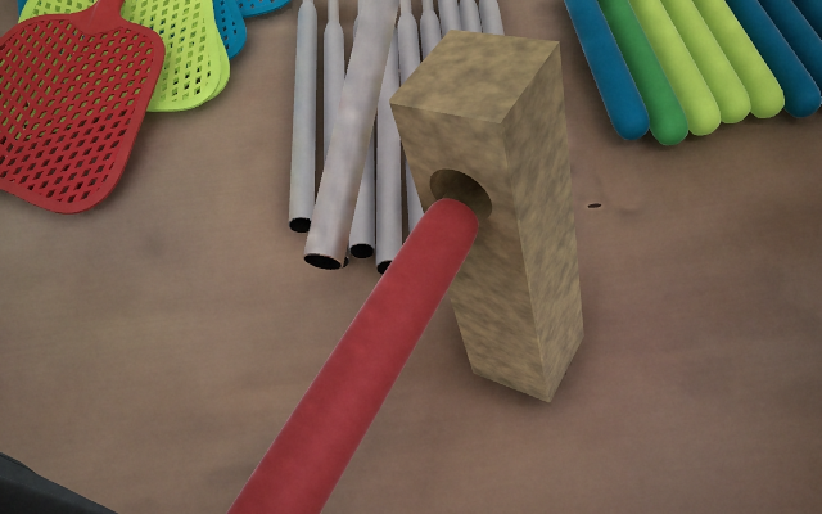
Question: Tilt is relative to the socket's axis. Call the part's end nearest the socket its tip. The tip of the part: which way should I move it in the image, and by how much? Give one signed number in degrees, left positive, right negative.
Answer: -3°
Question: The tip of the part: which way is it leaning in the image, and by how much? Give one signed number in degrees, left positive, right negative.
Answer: 3°
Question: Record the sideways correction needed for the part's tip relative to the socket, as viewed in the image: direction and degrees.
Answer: Right, 3°
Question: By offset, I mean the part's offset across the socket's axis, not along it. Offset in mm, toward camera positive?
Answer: -5 mm
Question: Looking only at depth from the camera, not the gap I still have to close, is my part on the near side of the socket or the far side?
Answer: It's on the far side.
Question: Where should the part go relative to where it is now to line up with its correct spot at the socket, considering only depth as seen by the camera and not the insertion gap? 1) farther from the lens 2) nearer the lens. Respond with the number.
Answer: 2
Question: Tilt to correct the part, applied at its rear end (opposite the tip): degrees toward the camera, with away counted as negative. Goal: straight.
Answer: -2°
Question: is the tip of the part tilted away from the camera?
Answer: yes
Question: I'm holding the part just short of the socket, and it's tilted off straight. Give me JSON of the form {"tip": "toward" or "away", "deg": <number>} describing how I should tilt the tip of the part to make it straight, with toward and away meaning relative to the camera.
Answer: {"tip": "toward", "deg": 2}
